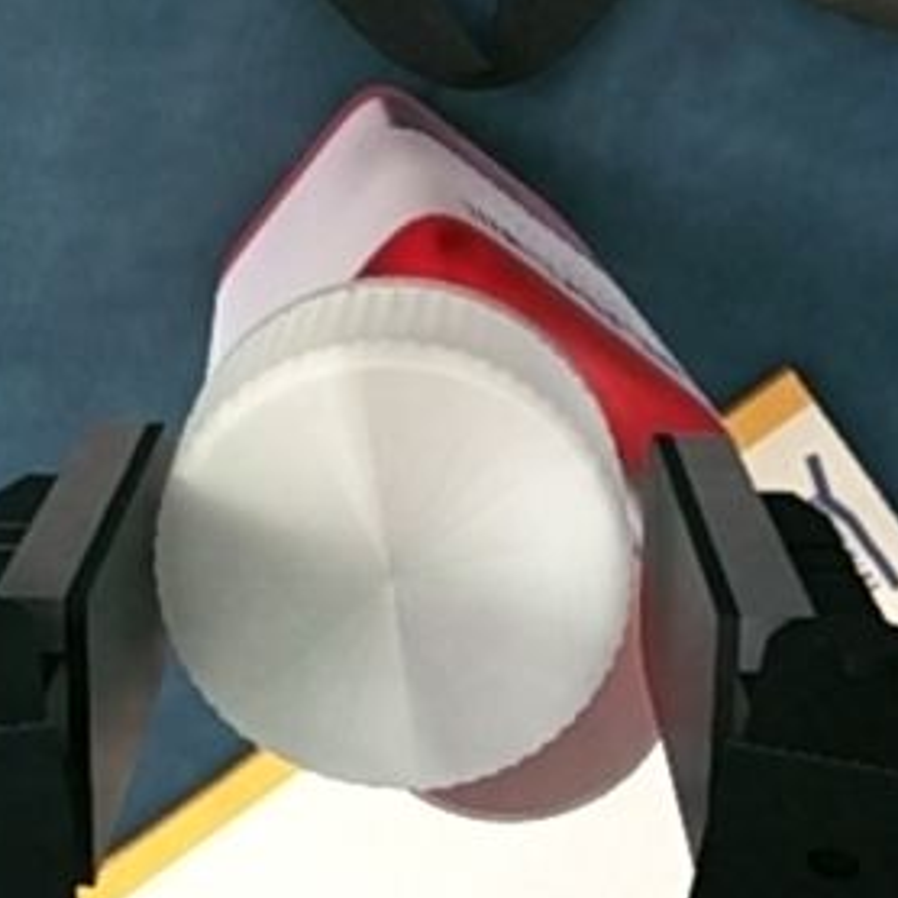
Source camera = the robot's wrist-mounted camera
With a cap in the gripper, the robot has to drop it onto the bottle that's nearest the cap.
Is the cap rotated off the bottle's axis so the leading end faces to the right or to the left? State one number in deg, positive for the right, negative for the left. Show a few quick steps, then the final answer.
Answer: Leading end at [399, 489]
10 mm back along its center line: [396, 534]
If it were straight, that would be at [408, 529]
The difference has a component of 12.3 px to the left
At about 11.49 px/mm, that's 12.3 / 11.49 = 1.1 mm
Its rear end leans asin(1.1 / 10) = 6° that way, so its leading end points to the right
Answer: 6

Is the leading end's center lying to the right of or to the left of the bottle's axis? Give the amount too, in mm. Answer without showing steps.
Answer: Left, 6.3 mm

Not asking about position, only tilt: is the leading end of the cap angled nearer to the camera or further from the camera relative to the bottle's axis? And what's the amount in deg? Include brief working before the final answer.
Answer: If it were straight, the cap would be seen about 21° from end-on
It's seen about 23° from end-on
Its rear end leans 23 - 21 = 2° further from the camera, so its leading end points nearer to the camera
Answer: Nearer, 2°

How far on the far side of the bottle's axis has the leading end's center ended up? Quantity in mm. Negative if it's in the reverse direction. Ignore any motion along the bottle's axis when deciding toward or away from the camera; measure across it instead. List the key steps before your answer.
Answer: Leading end at [399, 489], bottle at [513, 663]
Gap along the axis ≈ 6.2 mm
Pushed straight on, it lands at [395, 466]
Its miss has a component of 220.8 px nearer to the camera
Scale that way ≈ 9.72 px/mm
Offset = 220.8 / 9.72 = 22.7 mm
Answer: -22.7
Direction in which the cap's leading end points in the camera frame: [0.04, -0.20, 0.98]
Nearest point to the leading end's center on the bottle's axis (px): [522, 692]
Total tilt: 6°
